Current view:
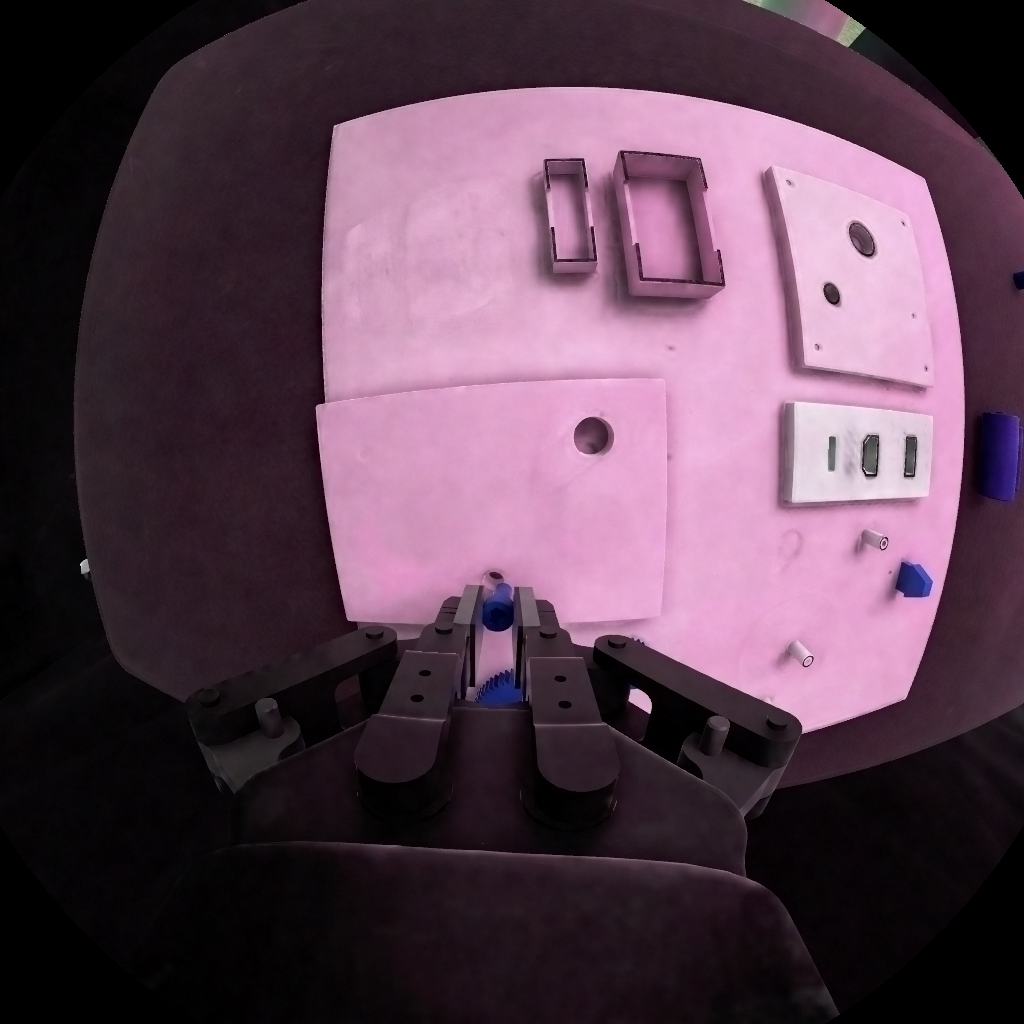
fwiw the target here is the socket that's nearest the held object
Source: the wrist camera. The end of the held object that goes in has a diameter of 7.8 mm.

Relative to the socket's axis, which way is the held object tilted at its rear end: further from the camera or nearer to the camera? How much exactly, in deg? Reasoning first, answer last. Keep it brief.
Leading end at (503, 591)
20 mm back along its center line: (498, 609)
If it were straight, that would be at (498, 612)
The difference has a component of 2.8 px nearer to the camera
At about 2.35 px/mm, that's 2.8 / 2.35 = 1.2 mm
Its rear end leans asin(1.2 / 20) = 3° that way, so its leading end points further from the camera
Answer: 3° nearer
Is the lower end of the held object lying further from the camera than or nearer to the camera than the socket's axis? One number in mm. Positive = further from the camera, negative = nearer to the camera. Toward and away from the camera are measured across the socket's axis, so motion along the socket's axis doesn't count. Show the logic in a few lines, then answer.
Leading end at (503, 591), socket at (494, 581)
Gap along the axis ≈ 5.3 mm
Pushed straight in, it lands at (504, 586)
Its miss has a component of 2.1 px further from the camera
Scale that way ≈ 2.11 px/mm
Offset = 2.1 / 2.11 = 1.0 mm
Answer: 1.0
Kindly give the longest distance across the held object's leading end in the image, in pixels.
19
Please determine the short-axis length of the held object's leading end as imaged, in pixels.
17
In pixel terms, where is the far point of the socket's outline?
(491, 589)
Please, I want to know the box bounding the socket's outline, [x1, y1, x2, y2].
[484, 572, 503, 590]
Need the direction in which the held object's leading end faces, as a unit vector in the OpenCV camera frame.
[0.07, -0.17, 0.98]
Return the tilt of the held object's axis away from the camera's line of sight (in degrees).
21
